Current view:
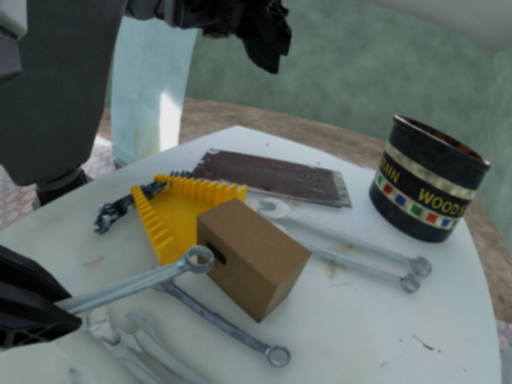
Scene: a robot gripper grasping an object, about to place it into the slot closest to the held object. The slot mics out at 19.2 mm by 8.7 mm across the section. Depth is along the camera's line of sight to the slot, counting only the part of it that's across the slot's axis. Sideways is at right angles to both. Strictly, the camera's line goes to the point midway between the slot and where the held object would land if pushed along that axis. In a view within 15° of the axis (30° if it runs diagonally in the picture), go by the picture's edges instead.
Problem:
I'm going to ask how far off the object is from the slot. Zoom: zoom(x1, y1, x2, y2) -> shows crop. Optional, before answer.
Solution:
zoom(110, 190, 260, 340)
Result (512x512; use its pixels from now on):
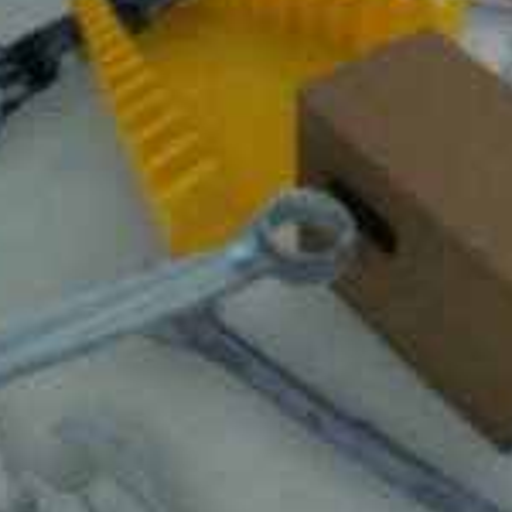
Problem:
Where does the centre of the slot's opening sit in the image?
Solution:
[360, 214]
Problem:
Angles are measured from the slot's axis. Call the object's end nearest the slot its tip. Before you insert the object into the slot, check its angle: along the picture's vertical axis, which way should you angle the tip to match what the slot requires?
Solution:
Up
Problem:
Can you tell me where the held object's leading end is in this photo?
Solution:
[345, 220]
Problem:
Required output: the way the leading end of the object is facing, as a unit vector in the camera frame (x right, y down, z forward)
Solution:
[0.68, -0.18, 0.71]
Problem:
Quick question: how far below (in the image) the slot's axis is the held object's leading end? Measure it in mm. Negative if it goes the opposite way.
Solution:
-0.5
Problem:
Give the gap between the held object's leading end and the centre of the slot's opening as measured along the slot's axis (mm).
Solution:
3.1 mm
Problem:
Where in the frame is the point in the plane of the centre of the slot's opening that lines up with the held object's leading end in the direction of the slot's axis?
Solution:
[358, 212]
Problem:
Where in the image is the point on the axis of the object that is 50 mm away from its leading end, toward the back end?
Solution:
[88, 321]
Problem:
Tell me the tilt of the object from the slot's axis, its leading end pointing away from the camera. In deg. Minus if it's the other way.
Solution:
5
